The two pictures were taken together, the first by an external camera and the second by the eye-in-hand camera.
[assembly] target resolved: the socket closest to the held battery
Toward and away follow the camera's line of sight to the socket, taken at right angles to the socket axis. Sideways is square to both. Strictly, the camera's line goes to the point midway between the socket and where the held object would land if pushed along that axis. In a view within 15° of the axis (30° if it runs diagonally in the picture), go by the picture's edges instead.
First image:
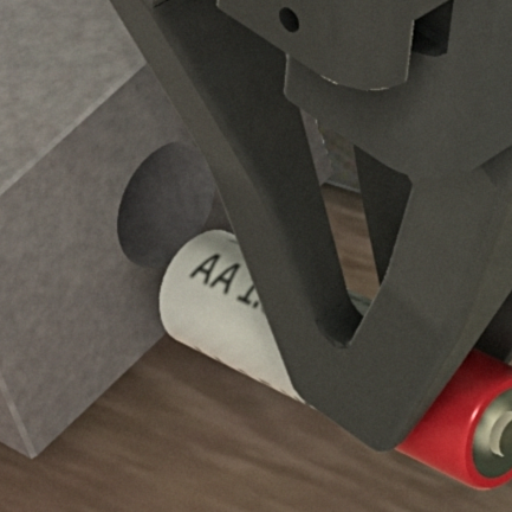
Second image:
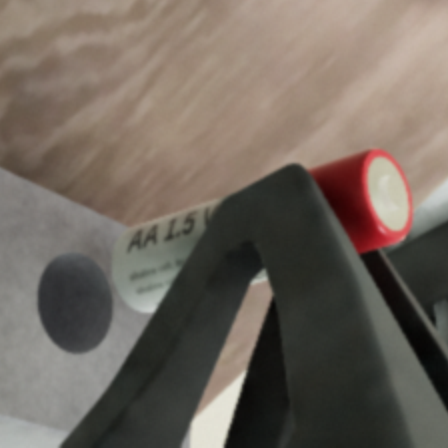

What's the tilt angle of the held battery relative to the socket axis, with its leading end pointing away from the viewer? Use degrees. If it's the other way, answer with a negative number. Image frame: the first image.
0
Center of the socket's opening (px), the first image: (166, 204)
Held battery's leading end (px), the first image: (198, 284)
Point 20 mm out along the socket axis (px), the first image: (284, 261)
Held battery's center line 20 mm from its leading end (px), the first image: (319, 342)
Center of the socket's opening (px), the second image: (76, 302)
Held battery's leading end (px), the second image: (140, 269)
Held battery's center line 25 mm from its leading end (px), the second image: (259, 233)
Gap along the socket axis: 8.4 mm
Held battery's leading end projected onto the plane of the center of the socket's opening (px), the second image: (102, 281)
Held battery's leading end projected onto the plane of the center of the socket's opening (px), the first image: (150, 259)

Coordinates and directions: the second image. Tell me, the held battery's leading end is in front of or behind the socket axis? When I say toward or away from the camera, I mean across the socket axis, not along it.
Behind

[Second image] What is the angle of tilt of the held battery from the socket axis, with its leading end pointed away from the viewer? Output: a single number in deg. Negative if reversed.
1
